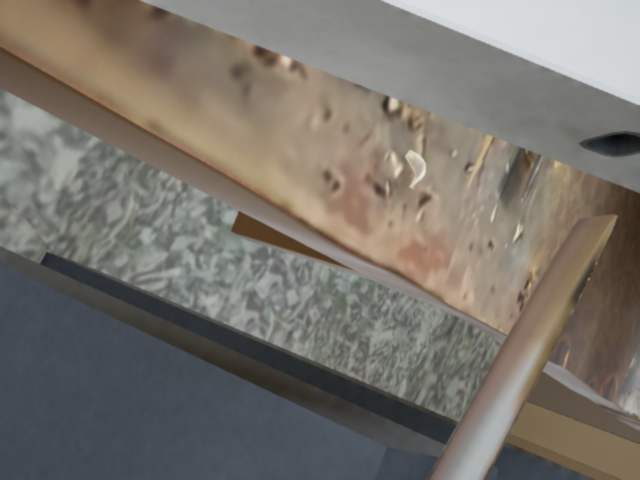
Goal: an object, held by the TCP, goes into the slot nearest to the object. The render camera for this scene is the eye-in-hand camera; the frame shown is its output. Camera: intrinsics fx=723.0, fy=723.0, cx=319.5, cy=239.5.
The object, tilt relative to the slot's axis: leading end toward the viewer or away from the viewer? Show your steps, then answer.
If it were straight, the object would be seen about 79° from end-on
It's seen about 72° from end-on
Its rear end leans 79 - 72 = 7° toward the viewer, so its leading end points away from the viewer
So: away
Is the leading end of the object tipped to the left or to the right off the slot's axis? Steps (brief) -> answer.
Leading end at [597, 217]
30 mm back along its center line: [482, 429]
If it were straight, that would be at [524, 447]
The difference has a component of 44.8 px to the left
At about 8.62 px/mm, that's 44.8 / 8.62 = 5.2 mm
Its rear end leans asin(5.2 / 30) = 10° that way, so its leading end points to the right
So: right
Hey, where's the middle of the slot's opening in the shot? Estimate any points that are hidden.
[619, 144]
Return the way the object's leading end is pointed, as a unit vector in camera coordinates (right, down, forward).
[0.51, -0.85, 0.12]
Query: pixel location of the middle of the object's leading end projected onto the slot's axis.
[596, 217]
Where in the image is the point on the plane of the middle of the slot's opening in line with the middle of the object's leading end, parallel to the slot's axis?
[620, 144]
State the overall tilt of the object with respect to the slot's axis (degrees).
12
